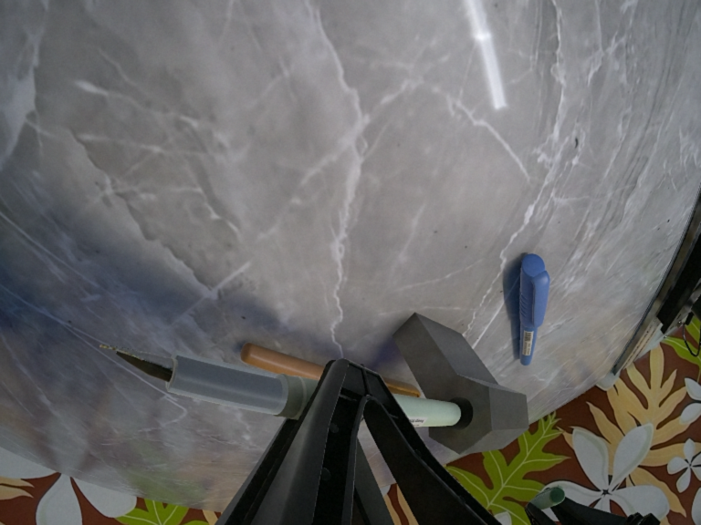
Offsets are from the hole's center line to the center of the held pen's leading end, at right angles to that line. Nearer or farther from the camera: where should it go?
nearer
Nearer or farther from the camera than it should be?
farther
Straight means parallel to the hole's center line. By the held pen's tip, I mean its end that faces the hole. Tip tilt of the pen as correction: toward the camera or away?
As correction, the tip should be tilted 3° away from the camera.
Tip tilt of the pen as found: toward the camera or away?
As found, the tip is tilted 3° toward the camera.
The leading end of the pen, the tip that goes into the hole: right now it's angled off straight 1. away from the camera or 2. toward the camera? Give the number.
2
